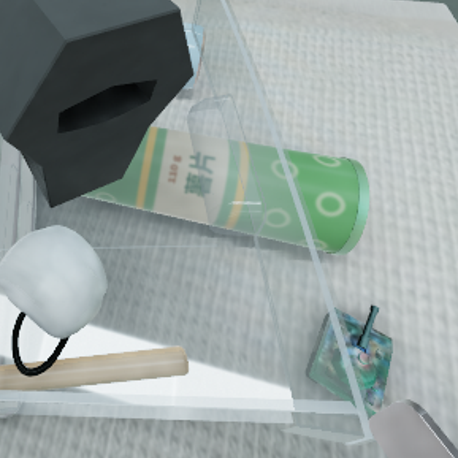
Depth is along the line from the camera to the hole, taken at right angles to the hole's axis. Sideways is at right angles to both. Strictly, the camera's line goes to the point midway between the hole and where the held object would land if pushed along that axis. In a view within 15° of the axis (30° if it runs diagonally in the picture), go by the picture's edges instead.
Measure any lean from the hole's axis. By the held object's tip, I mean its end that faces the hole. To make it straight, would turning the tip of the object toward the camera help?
Yes
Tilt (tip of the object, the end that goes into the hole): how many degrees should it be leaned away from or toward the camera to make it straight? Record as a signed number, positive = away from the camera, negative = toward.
-17°
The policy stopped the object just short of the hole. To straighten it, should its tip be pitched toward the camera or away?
Its tip should be pitched toward the camera.
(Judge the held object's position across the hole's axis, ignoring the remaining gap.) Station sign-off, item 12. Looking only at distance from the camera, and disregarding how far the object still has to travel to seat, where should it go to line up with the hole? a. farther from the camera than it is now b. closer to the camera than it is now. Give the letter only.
a
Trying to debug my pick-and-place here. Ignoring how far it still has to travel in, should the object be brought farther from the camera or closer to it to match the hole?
Farther
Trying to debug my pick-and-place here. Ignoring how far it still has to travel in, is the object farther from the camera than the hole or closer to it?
Closer
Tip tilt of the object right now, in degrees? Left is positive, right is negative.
-5°
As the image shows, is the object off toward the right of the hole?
Yes
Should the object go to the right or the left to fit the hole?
It should go to the left.
